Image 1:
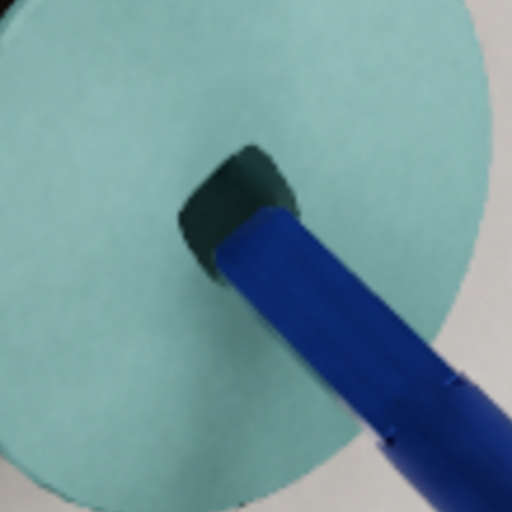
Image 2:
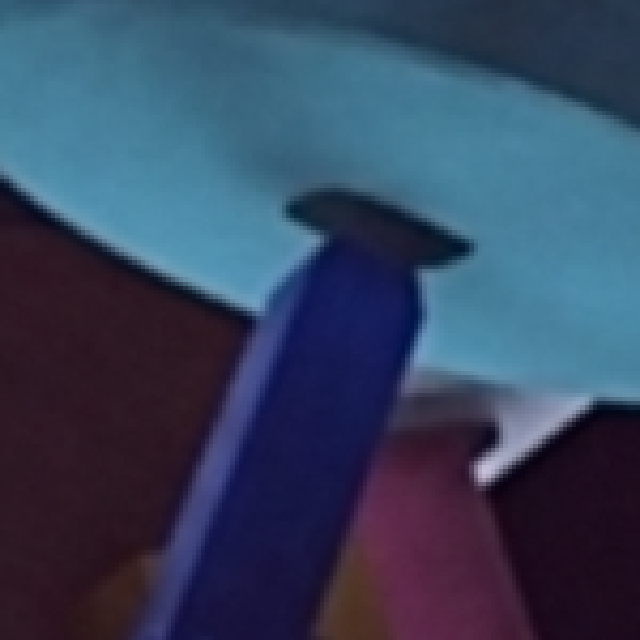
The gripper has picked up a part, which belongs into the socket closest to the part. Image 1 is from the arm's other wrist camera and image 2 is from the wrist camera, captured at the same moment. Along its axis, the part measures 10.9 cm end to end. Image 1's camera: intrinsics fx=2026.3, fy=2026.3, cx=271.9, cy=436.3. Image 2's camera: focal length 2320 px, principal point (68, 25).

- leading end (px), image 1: (252, 246)
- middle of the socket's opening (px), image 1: (239, 217)
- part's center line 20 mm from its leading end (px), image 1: (372, 366)
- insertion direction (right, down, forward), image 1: [-0.57, -0.37, 0.73]
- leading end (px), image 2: (360, 266)
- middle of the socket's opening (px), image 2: (377, 230)
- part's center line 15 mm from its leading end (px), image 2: (282, 473)
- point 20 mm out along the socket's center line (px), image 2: (288, 528)
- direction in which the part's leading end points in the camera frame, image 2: [0.37, -0.78, 0.51]
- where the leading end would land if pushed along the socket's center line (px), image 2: (373, 220)
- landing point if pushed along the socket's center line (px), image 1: (232, 236)
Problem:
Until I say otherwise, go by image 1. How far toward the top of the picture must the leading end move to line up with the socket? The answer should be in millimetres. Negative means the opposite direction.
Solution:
1.8
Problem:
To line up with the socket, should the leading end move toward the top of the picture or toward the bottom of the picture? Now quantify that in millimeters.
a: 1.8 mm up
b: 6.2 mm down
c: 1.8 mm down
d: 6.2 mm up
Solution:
a
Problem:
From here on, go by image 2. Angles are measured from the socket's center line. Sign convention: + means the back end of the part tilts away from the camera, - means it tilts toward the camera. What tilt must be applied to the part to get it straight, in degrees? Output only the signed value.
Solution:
+11
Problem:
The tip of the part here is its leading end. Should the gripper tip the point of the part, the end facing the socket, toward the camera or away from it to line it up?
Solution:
Toward the camera
